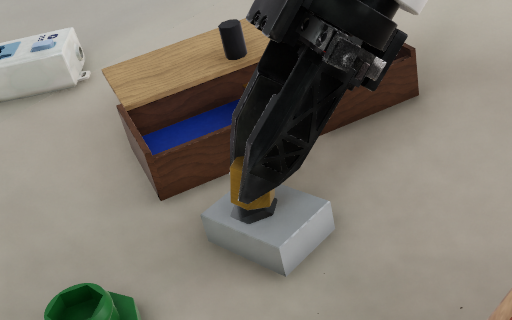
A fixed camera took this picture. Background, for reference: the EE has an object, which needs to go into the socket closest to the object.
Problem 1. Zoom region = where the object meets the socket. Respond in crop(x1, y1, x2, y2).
crop(210, 150, 310, 250)
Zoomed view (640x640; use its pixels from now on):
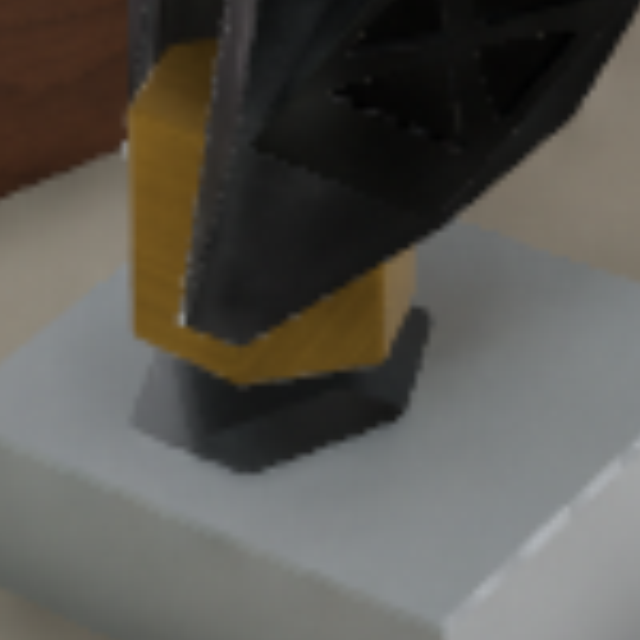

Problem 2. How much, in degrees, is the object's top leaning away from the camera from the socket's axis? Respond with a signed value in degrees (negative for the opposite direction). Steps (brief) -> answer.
If it were straight, the object would be seen about 54° from end-on
It's seen about 61° from end-on
Its top leans 61 - 54 = 7° away from the camera, so its leading end points towards the camera
Final answer: 7

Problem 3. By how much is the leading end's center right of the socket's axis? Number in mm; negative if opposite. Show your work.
Leading end at [273, 319], socket at [282, 369]
Gap along the axis ≈ 4.8 mm
Pushed straight in, it lands at [285, 368]
Its miss has a component of 4.1 px right
Scale that way ≈ 12.87 px/mm
Offset = 4.1 / 12.87 = 0.3 mm
Final answer: 0.3

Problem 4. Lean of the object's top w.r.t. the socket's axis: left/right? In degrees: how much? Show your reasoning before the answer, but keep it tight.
Leading end at [273, 319]
10 mm back along its center line: [272, 204]
If it were straight, that would be at [246, 215]
The difference has a component of 28.3 px right
At about 13.16 px/mm, that's 28.3 / 13.16 = 2.2 mm
Its top leans asin(2.2 / 10) = 13° that way, so its leading end points left
Final answer: Right, 13 deg

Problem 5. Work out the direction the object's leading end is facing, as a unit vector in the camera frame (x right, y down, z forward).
[0.00, 0.90, 0.43]

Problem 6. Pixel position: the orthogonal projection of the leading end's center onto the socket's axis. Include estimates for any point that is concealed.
[269, 320]
